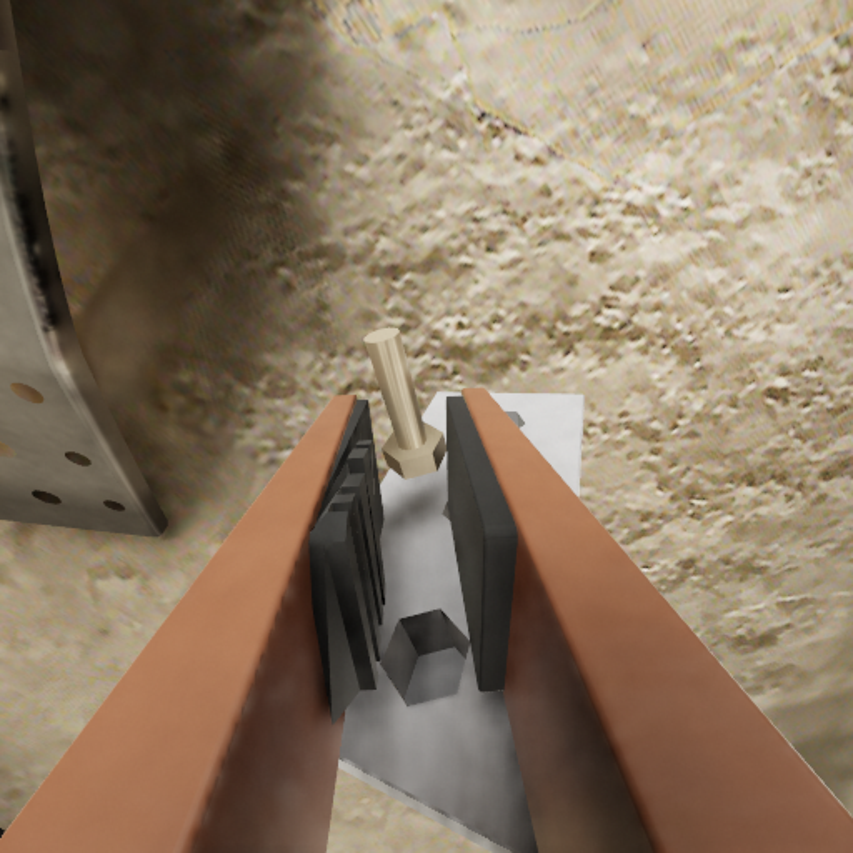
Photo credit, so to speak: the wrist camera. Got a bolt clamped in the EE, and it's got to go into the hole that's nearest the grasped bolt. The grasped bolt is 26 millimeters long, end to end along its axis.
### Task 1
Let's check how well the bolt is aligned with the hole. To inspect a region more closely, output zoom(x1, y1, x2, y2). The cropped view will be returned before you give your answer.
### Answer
zoom(230, 320, 570, 660)
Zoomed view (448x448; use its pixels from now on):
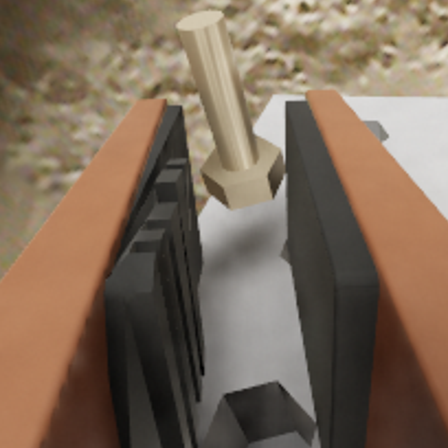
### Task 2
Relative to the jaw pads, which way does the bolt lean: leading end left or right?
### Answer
Right
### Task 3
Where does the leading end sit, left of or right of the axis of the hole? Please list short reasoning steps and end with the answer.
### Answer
Leading end at (247, 182), hole at (322, 245)
Gap along the axis ≈ 15.9 mm
Pushed straight in, it lands at (268, 250)
Its miss has a component of 54.0 px left
Scale that way ≈ 5.89 px/mm
Offset = 54.0 / 5.89 = 9.2 mm
Answer: Left
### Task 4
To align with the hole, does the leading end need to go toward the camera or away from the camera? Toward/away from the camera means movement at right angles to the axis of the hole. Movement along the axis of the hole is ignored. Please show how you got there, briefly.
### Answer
Leading end at (247, 182), hole at (322, 245)
Gap along the axis ≈ 15.9 mm
Pushed straight in, it lands at (268, 250)
Its miss has a component of 7.7 px away from the camera
Scale that way ≈ 4.55 px/mm
Offset = 7.7 / 4.55 = 1.7 mm
Answer: Toward
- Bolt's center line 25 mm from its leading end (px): (201, 27)
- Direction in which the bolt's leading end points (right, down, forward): [0.21, 0.80, 0.56]
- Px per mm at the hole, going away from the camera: 4.6
